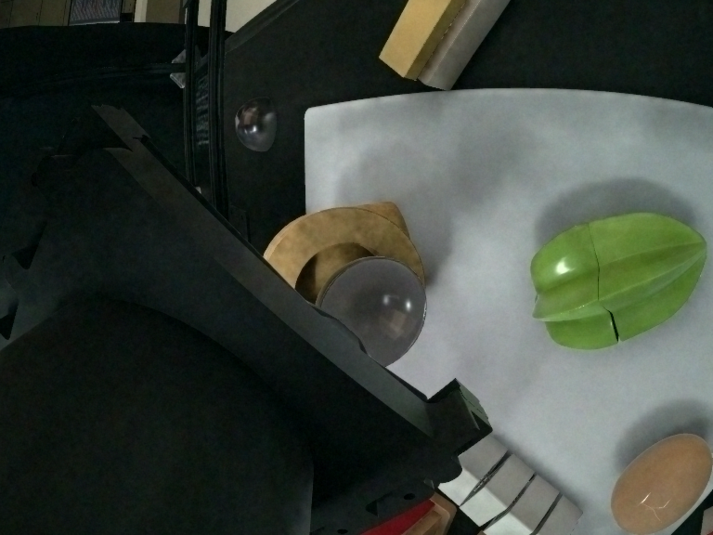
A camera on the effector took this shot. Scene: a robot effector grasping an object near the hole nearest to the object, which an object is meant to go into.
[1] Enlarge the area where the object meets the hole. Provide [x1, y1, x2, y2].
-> [230, 210, 450, 430]
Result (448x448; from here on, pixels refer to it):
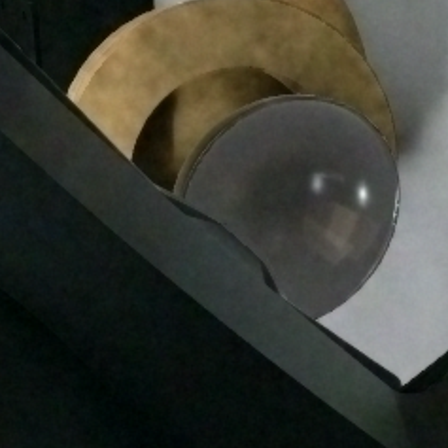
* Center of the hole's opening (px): (240, 174)
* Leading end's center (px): (249, 182)
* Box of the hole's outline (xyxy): [129, 66, 341, 276]
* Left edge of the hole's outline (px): (129, 181)
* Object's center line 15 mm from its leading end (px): (274, 202)
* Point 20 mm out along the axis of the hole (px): (265, 192)
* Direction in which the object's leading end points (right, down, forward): [-0.38, -0.20, 0.90]
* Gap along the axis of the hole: 0.6 mm
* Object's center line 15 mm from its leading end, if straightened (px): (269, 196)
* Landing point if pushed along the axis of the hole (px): (248, 182)
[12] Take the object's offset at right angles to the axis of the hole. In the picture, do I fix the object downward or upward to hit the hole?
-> Fix it upward in the picture.
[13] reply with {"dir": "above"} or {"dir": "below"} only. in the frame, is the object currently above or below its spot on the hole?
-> {"dir": "below"}
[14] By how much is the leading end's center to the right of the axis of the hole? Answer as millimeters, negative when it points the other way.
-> 2.2
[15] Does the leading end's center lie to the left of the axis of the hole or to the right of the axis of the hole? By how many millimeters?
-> 2.2 mm right
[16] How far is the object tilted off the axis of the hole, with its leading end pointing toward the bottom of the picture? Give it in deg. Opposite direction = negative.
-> -5
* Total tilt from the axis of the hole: 7°
